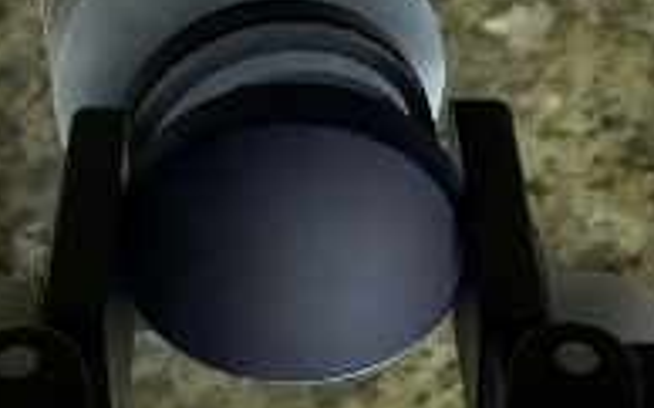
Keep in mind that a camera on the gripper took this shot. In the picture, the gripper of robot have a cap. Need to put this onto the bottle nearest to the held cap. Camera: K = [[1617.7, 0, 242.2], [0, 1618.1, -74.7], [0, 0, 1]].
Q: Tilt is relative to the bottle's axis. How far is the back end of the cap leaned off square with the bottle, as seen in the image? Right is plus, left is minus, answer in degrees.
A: -12°

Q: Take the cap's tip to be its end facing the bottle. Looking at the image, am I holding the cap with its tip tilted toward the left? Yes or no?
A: No

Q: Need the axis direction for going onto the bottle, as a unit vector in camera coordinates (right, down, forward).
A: [-0.18, -0.43, 0.88]

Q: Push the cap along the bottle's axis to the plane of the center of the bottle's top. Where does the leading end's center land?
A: [284, 197]

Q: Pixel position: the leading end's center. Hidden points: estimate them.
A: [292, 220]

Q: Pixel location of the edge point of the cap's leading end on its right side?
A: [462, 184]

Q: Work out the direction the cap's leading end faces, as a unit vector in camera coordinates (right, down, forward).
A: [0.01, -0.50, 0.86]

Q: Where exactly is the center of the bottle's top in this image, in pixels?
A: [289, 195]

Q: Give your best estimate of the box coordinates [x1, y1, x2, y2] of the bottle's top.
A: [146, 69, 429, 312]

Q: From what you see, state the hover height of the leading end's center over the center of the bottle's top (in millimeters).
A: 4.5 mm

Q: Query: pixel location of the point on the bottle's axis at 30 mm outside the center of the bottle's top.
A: [352, 373]

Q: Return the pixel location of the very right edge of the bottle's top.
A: [426, 146]

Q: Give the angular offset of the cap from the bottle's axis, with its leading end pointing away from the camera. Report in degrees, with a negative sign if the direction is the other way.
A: -1
